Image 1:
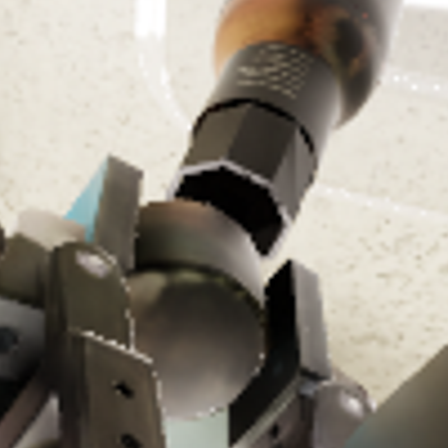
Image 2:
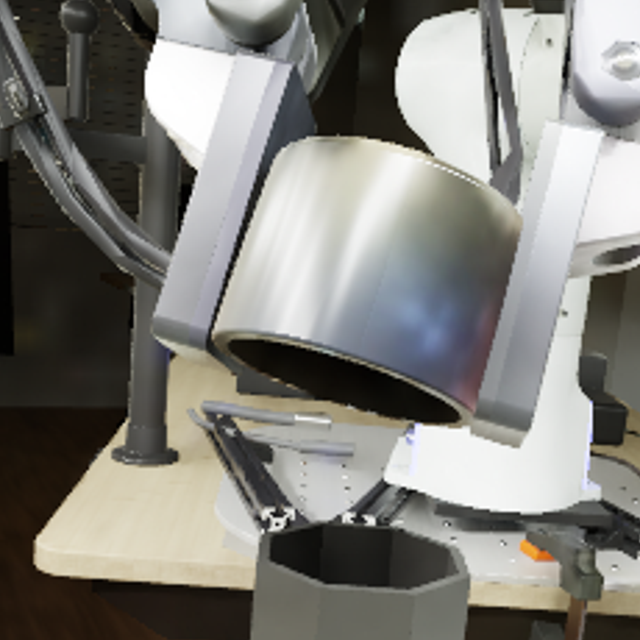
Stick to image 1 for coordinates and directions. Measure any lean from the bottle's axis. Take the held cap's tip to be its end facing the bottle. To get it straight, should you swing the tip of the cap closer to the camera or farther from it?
closer
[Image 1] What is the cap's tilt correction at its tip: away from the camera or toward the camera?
The tip needs 18° toward the camera.
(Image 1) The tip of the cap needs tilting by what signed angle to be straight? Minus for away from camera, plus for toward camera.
+18°
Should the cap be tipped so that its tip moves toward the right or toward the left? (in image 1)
Its tip should move toward the right.
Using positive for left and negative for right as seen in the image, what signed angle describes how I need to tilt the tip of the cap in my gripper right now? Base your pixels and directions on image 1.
-13°
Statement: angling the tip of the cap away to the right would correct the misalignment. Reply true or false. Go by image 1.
true
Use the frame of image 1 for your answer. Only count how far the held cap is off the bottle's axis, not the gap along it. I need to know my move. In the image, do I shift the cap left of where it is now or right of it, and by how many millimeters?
Right of it, 4.4 mm
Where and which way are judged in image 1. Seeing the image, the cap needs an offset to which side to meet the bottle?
The right
